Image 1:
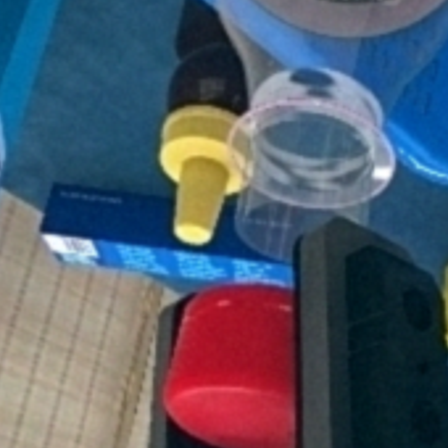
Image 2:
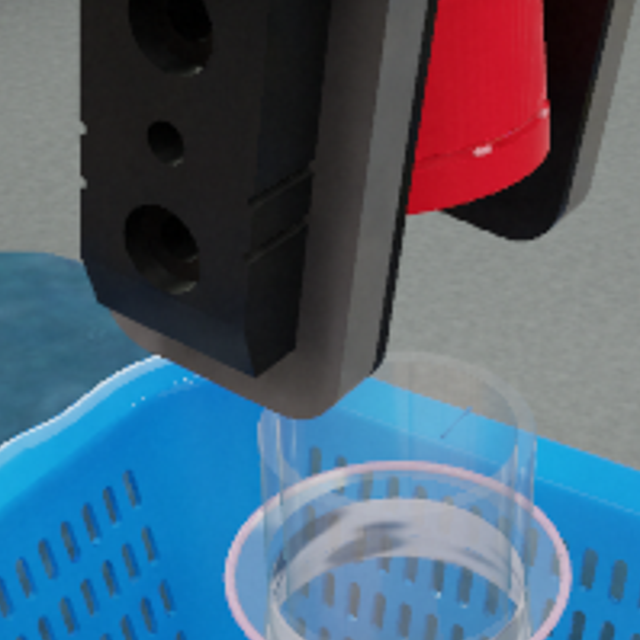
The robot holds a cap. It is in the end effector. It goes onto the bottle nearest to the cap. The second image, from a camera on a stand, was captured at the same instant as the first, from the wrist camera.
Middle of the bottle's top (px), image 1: (300, 233)
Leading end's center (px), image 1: (274, 335)
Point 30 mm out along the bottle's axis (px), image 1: (278, 383)
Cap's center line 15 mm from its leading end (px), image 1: (257, 416)
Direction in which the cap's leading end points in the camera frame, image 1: [0.16, -0.87, 0.47]
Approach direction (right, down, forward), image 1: [0.12, -0.94, 0.33]
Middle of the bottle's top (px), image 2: (397, 427)
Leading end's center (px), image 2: (363, 154)
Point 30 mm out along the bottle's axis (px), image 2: (394, 115)
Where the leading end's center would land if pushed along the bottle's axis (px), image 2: (368, 389)
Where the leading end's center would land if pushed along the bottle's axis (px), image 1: (292, 214)
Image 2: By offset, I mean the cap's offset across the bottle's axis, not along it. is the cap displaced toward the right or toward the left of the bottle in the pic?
toward the left
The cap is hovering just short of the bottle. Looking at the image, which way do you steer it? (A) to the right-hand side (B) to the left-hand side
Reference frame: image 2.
A
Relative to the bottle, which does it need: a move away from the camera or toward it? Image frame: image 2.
toward
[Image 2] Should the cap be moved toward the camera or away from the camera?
toward the camera
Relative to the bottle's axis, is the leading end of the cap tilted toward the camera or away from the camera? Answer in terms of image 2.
Toward
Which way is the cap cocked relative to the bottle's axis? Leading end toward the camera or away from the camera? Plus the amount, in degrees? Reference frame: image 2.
Toward, 8 deg
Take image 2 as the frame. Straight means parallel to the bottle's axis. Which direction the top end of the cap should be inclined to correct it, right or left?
It should be inclined to the right.
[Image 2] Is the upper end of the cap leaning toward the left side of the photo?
Yes
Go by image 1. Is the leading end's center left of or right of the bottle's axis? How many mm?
Left, 1.8 mm
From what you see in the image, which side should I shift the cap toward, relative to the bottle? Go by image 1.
The right
